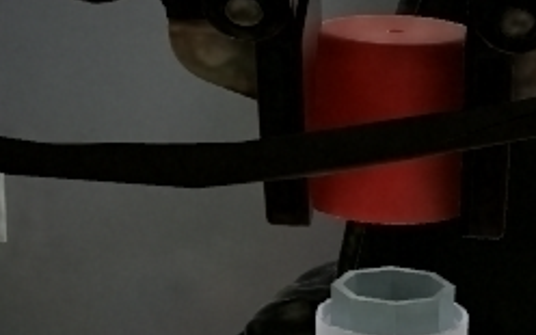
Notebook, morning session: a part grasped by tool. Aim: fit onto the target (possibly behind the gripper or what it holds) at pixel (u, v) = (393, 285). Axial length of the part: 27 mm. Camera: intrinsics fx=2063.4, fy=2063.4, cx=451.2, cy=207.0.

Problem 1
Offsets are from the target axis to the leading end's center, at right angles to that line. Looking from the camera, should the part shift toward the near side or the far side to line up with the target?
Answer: Near side
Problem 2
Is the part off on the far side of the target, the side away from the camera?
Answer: Yes
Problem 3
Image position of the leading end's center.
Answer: (390, 199)
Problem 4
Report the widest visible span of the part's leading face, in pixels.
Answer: 172
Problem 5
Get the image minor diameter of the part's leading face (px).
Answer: 47
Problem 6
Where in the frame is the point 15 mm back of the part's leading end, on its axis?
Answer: (393, 104)
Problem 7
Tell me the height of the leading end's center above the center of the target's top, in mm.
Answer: 12.9
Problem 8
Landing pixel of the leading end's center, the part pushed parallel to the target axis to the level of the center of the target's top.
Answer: (387, 279)
